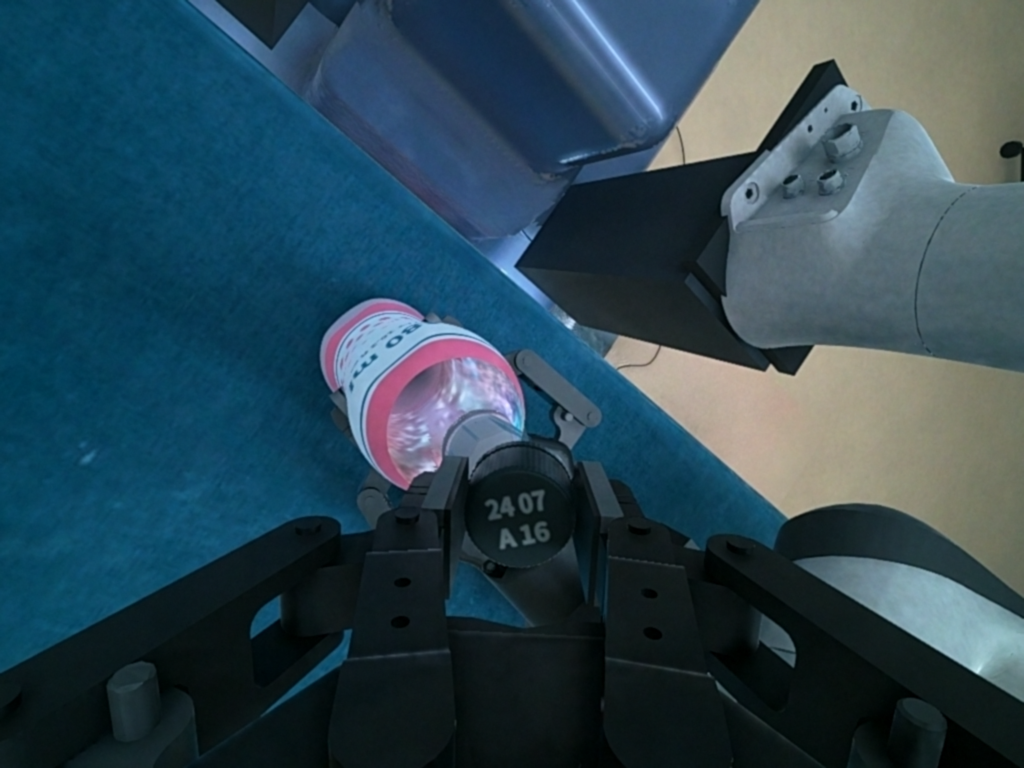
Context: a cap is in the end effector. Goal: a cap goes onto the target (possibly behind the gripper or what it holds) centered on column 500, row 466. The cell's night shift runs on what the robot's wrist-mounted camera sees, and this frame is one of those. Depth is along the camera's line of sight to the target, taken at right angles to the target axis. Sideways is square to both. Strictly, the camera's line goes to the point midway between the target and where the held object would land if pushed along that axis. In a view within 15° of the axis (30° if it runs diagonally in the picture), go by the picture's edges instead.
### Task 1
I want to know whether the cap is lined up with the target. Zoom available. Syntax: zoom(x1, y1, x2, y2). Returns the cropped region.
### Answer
zoom(400, 390, 570, 560)
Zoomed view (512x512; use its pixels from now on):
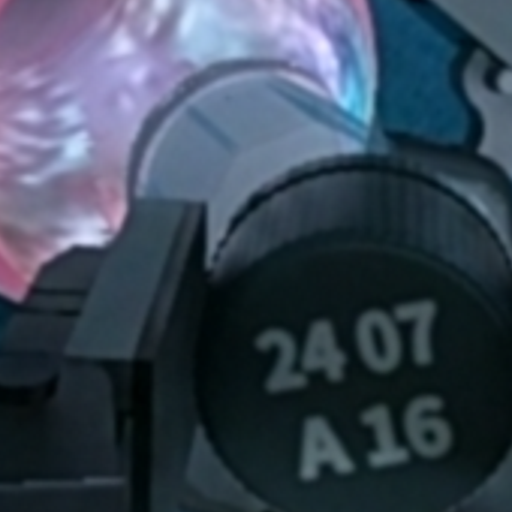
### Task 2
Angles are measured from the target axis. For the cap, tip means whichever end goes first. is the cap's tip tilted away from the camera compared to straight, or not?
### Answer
yes
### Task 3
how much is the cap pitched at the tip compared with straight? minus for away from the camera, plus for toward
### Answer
-18°
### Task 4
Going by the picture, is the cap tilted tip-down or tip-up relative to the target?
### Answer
tip-up
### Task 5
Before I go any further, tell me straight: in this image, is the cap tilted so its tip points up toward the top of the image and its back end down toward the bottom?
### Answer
Yes
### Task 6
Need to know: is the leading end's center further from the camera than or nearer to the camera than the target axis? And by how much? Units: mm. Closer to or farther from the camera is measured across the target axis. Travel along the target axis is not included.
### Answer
Further, 5.8 mm
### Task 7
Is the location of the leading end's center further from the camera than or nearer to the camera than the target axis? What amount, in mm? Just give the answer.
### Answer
Further, 5.8 mm
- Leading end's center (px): [361, 298]
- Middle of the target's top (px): [301, 230]
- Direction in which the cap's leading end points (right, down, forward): [0.02, -0.25, 0.97]
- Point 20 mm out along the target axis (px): [390, 311]
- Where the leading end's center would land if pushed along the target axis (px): [330, 269]
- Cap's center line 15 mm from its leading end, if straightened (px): [433, 365]
